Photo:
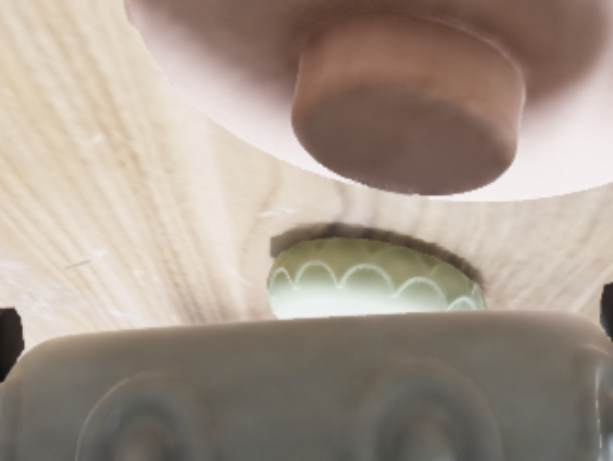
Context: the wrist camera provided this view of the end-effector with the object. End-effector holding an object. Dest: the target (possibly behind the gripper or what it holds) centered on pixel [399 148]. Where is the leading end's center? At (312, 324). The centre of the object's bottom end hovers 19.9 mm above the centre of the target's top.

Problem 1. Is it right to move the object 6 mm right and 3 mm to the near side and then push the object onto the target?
No. Swing the object's back end 14° left and 15° to the near side, pivoting on its leading end. Then make that move, and slide it straight on.
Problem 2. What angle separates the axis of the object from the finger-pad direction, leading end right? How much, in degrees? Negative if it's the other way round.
-1
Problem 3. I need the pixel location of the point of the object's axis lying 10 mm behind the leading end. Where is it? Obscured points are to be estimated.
(316, 434)
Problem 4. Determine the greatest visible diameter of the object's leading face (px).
567
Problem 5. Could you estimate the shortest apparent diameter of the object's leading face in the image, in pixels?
14
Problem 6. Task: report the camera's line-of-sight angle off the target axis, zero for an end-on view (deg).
62
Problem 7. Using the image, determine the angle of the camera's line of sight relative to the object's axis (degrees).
89
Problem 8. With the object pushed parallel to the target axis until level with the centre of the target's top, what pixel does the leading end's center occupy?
(346, 151)
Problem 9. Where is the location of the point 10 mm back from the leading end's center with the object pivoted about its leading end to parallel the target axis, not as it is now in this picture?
(290, 431)
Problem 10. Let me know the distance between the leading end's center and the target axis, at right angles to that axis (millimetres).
7
